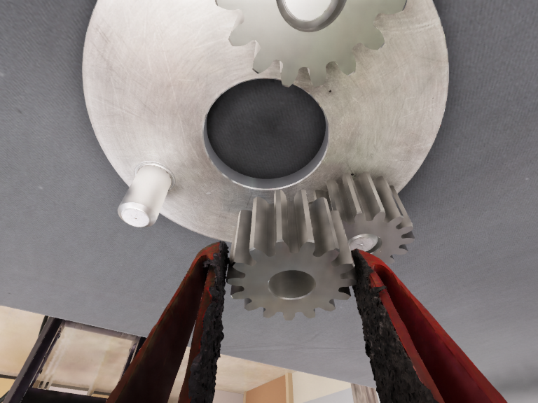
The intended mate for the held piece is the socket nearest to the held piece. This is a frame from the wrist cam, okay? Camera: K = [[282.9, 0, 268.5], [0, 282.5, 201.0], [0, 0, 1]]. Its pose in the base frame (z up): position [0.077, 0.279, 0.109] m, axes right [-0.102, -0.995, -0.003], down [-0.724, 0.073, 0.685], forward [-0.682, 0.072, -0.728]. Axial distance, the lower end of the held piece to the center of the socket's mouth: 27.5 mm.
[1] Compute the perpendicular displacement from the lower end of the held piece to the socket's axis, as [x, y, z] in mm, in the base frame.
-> [24.7, 6.4, 0.0]
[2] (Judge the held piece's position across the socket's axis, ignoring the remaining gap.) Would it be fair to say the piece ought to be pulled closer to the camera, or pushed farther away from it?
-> pulled
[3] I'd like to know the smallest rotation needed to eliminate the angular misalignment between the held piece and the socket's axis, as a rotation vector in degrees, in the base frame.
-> [0, -6, 0]
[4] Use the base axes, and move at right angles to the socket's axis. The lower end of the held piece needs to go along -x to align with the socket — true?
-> No
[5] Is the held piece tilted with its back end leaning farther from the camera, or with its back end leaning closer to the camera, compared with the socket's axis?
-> Closer
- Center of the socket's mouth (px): (265, 142)
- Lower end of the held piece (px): (288, 232)
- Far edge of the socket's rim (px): (268, 189)
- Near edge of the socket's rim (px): (262, 78)
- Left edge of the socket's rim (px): (204, 144)
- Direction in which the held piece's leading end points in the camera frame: [0.01, -0.61, 0.79]
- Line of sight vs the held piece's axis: 44 degrees
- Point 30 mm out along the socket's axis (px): (264, 190)
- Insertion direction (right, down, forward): [0.00, -0.69, 0.73]
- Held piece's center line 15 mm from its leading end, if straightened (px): (290, 264)
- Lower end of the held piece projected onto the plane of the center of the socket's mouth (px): (285, 187)
